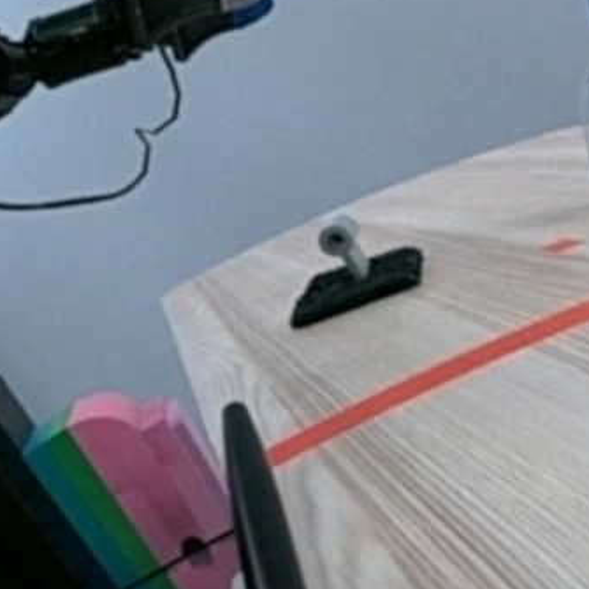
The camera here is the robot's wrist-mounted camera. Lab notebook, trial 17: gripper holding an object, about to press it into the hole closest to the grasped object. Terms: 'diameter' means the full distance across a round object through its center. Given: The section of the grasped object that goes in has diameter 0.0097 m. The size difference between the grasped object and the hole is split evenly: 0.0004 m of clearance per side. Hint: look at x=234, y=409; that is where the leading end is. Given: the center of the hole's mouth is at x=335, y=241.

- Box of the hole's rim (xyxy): [325, 232, 344, 250]
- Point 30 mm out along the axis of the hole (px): x=327, y=252
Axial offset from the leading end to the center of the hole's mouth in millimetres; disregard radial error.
Can't tell exactly when looking along the axis: probably 209 to 253 mm. A side view would help.
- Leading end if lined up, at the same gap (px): x=220, y=428
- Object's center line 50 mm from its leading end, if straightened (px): x=178, y=510
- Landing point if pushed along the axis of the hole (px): x=343, y=231
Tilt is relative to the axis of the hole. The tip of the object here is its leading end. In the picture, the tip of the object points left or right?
left
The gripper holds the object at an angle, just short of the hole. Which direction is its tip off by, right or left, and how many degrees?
Left, 20 degrees
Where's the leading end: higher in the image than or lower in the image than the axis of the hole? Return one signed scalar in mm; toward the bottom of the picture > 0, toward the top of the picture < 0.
-6.3
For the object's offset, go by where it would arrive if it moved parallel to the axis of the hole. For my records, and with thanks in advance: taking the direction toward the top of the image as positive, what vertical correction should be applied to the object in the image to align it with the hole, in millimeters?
-6.3 mm
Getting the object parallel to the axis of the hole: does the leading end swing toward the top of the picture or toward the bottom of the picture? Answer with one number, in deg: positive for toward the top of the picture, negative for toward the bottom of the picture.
-1
